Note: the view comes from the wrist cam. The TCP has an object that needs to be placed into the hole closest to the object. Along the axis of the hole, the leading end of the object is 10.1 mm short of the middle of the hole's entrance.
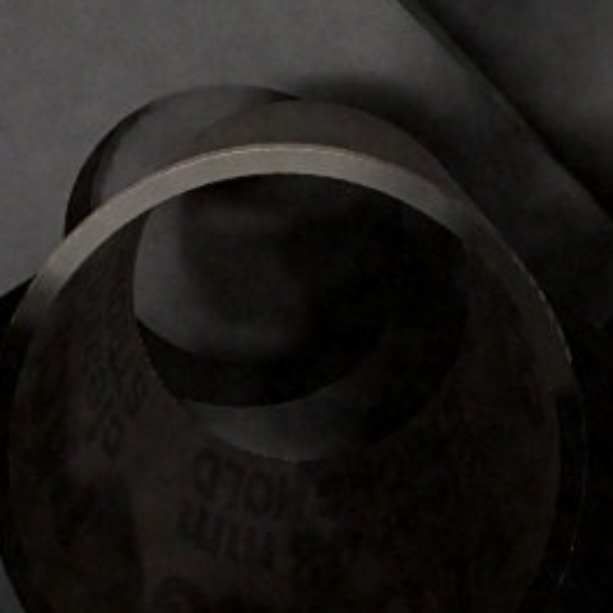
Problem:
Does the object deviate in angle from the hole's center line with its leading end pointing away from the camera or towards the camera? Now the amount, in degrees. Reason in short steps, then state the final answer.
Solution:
If it were straight, the object would be seen about 35° from end-on
It's seen about 25° from end-on
Its back end leans 35 - 25 = 10° towards the camera, so its leading end points away from the camera
So: away, 10°

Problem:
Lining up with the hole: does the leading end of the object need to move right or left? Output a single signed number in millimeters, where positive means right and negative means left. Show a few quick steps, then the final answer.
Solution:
Leading end at [301, 287], hole at [234, 252]
Gap along the axis ≈ 10.1 mm
Pushed straight in, it lands at [304, 260]
Its miss has a component of 70.1 px right
Scale that way ≈ 4.07 px/mm
Offset = 70.1 / 4.07 = 17.2 mm
So: -17.2

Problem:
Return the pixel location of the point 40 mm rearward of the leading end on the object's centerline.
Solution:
[287, 410]

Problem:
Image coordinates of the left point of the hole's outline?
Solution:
[65, 213]

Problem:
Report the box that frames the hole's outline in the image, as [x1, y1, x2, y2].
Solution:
[63, 84, 407, 407]

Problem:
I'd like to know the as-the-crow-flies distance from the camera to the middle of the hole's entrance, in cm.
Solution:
14.8 cm
